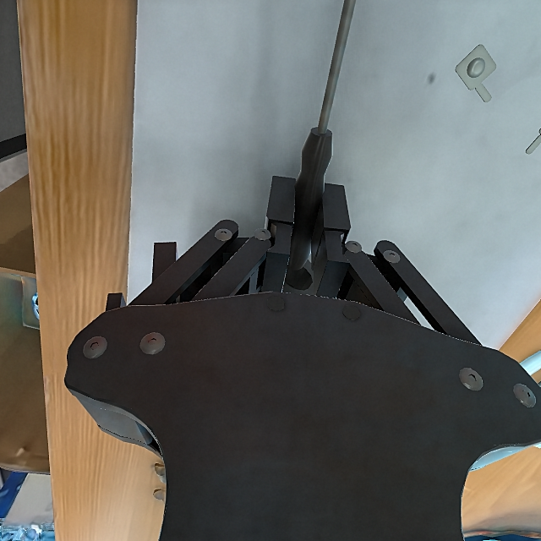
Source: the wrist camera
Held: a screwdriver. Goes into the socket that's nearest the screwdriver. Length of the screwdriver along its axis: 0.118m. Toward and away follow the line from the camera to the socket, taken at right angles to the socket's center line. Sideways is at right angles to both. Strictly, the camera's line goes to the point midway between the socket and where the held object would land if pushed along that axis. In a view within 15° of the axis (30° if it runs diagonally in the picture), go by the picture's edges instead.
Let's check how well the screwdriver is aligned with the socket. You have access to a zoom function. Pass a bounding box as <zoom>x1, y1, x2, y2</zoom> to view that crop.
<zoom>210, 150, 380, 320</zoom>
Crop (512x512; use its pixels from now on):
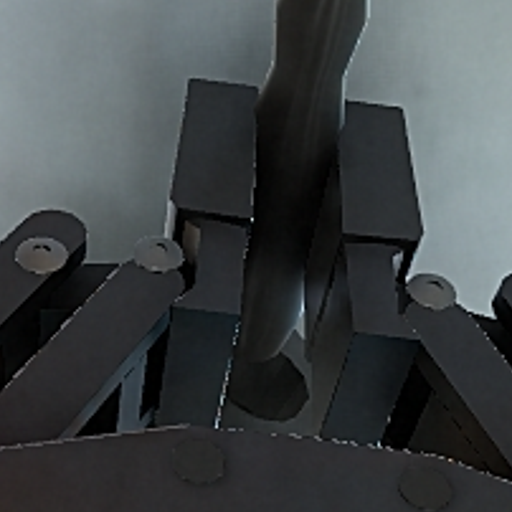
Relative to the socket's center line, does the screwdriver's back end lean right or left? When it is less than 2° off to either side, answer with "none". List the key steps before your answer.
Leading end at (248, 344)
30 mm back along its center line: (294, 136)
If it were straight, that would be at (365, 156)
The difference has a component of 70.2 px left
At about 9.7 px/mm, that's 70.2 / 9.7 = 7.2 mm
Its back end leans asin(7.2 / 30) = 14° that way, so its leading end points right
So: left
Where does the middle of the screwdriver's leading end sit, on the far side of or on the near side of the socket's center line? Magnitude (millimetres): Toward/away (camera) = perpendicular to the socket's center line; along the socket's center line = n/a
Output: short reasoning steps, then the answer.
Leading end at (248, 344), socket at (261, 379)
Gap along the axis ≈ 0.7 mm
Pushed straight in, it lands at (246, 348)
Its miss has a component of 18.2 px to the far side
Scale that way ≈ 5.41 px/mm
Offset = 18.2 / 5.41 = 3.4 mm
So: far side, 3.4 mm
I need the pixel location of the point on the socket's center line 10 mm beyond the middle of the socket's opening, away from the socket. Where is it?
(296, 324)
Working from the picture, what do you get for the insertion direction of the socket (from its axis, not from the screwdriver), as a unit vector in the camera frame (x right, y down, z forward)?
[-0.36, 0.64, 0.68]
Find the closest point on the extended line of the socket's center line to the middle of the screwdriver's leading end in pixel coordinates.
(263, 375)
